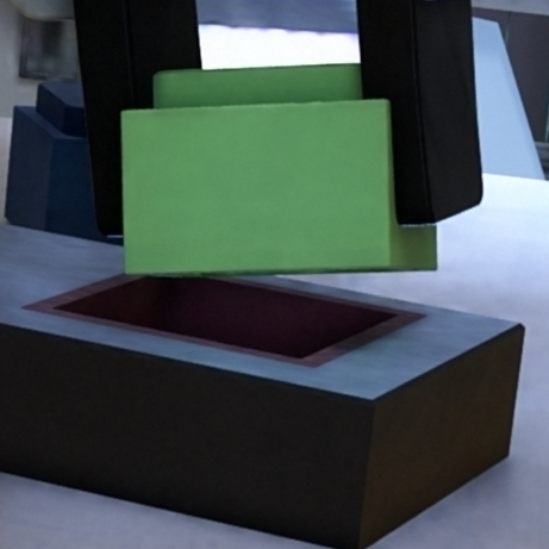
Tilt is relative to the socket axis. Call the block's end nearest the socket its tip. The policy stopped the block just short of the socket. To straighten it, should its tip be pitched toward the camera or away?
Its tip should be pitched away from the camera.
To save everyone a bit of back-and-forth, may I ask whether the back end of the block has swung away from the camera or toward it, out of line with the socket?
Away
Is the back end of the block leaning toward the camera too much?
No
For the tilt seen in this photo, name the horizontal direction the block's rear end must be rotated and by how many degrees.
Right, 7°
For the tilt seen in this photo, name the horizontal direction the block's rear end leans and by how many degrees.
Left, 7°
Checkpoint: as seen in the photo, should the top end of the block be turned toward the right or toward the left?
right
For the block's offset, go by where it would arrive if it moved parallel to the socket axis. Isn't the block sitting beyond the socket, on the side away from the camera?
No
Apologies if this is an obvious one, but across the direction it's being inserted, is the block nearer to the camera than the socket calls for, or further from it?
nearer
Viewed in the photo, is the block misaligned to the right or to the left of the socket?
Right
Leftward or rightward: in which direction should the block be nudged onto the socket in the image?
Leftward
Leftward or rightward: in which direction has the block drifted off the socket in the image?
Rightward
